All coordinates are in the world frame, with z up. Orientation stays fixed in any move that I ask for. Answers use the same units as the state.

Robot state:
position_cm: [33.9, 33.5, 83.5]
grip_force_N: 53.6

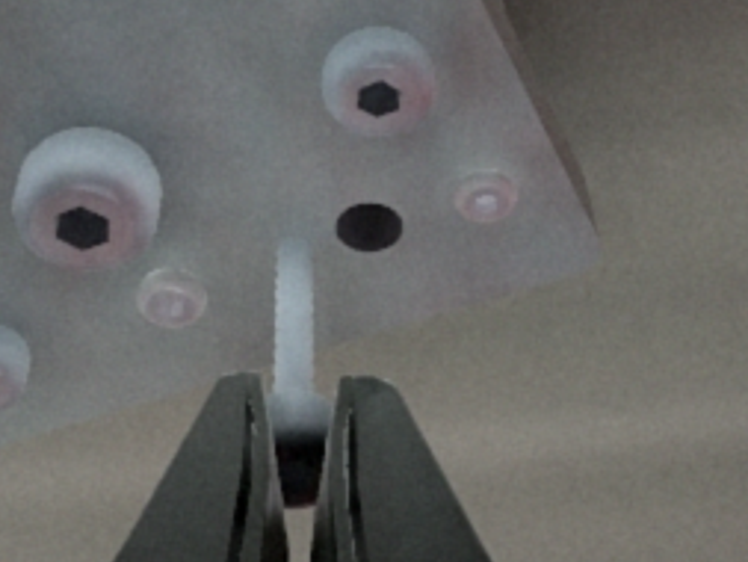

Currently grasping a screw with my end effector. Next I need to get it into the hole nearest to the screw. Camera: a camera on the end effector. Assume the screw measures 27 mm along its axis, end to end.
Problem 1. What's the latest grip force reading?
53.6 N
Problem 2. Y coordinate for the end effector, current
33.5
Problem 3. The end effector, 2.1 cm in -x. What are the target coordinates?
[31.8, 33.5, 83.5]
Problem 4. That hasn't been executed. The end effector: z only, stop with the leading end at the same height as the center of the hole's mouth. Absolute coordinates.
[33.9, 33.5, 83.5]
